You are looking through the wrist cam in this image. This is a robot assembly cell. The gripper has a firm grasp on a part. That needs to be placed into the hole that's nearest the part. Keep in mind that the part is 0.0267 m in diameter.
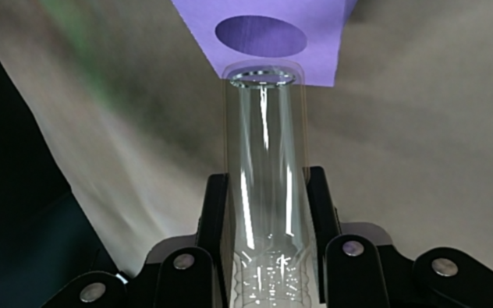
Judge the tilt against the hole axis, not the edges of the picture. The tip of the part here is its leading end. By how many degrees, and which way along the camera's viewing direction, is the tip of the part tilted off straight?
5.8° toward the camera

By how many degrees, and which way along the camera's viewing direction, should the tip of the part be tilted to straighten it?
5.8° away from the camera

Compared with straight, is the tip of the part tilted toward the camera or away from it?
The tip is tilted 5.8° toward the camera.

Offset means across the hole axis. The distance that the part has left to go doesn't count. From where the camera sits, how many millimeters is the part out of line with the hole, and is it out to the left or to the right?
1.7 mm, to the right

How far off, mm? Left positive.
-1.7 mm

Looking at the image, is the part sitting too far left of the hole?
No

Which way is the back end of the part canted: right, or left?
It's canted right.
